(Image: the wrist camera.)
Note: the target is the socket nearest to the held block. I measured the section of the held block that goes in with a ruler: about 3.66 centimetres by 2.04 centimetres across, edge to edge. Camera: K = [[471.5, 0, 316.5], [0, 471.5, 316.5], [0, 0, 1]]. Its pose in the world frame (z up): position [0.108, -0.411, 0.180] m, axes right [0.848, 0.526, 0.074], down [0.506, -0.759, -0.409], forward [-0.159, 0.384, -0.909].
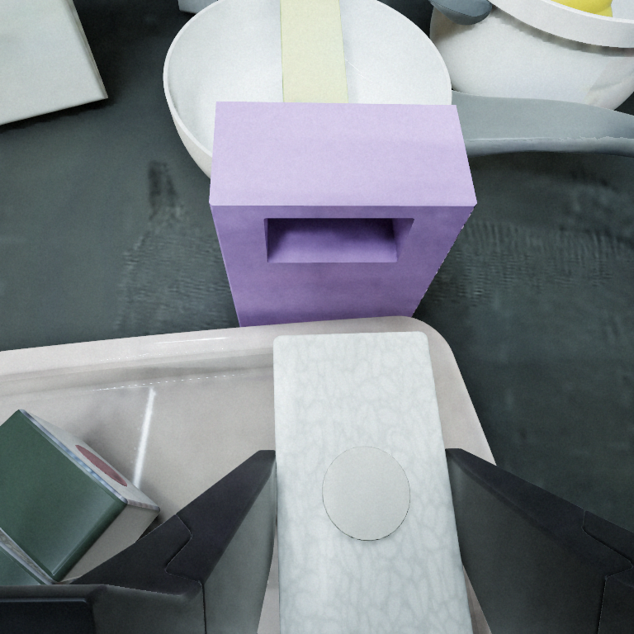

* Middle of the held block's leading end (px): (345, 347)
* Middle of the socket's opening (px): (336, 242)
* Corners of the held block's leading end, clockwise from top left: (273, 333), (426, 330), (405, 358), (274, 361)
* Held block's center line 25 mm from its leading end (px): (354, 448)
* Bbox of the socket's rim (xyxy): [263, 218, 414, 262]
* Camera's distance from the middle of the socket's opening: 12.7 cm
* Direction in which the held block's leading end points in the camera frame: [-0.05, -0.92, 0.40]
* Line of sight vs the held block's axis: 70.4 degrees
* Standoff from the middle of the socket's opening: 27 mm
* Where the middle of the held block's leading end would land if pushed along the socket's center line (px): (339, 254)
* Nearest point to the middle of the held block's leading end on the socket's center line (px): (342, 338)
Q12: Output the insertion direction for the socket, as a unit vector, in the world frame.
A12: [-0.56, 0.83, 0.00]
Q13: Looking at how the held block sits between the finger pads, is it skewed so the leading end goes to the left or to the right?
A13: Left
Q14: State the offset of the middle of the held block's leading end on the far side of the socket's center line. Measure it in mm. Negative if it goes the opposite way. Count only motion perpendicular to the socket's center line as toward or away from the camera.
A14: +6
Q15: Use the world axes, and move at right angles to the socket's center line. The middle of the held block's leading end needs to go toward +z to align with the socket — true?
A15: Yes
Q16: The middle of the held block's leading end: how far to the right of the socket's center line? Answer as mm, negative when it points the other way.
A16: +1
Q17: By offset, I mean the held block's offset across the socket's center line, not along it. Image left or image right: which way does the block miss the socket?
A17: Image right
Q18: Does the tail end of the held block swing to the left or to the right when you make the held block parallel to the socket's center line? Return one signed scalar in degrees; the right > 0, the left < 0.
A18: -0.9
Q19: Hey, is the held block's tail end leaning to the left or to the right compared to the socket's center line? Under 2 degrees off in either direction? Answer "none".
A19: none
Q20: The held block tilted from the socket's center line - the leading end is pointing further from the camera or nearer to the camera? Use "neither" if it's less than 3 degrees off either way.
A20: neither
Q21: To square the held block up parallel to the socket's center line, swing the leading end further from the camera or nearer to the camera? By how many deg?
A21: Further, 0.6 degrees
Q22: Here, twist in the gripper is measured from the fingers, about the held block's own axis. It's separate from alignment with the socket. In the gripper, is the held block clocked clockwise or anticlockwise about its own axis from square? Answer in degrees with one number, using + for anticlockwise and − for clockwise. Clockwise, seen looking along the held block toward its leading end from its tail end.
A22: -3.6
